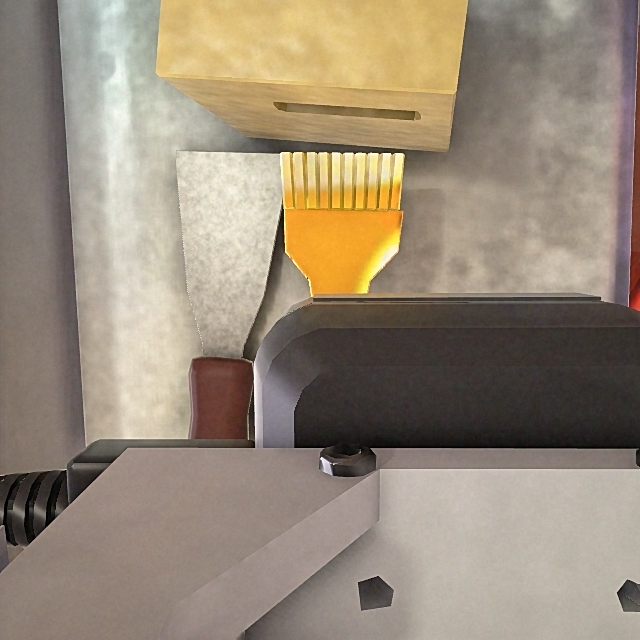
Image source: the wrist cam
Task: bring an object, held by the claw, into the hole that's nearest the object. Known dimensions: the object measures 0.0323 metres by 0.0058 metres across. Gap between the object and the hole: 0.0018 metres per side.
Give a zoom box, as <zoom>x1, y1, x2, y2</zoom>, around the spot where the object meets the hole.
<zoom>220, 80, 470, 330</zoom>
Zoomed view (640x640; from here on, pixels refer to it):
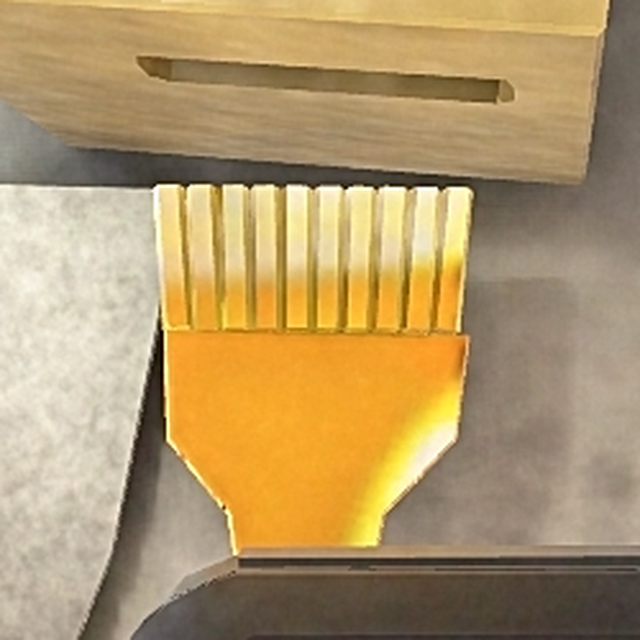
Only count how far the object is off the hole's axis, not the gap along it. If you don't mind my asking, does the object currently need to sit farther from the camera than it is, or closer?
closer
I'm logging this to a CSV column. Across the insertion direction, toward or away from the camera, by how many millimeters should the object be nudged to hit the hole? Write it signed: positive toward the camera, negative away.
9
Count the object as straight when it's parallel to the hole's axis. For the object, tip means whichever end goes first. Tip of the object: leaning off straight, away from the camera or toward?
Away
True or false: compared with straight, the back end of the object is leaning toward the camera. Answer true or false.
true
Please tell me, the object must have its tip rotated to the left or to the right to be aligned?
To the right.
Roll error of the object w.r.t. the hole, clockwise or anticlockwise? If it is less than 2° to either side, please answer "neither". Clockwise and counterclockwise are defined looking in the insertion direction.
clockwise
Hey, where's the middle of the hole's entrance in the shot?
(324, 80)
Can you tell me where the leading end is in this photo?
(312, 190)
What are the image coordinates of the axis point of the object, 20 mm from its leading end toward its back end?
(310, 389)
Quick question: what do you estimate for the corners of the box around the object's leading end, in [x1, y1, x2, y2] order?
[153, 183, 471, 197]
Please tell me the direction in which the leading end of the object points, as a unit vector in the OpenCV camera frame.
[0.01, -1.00, -0.07]
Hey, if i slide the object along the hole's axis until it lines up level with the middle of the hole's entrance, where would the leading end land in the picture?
(322, 102)
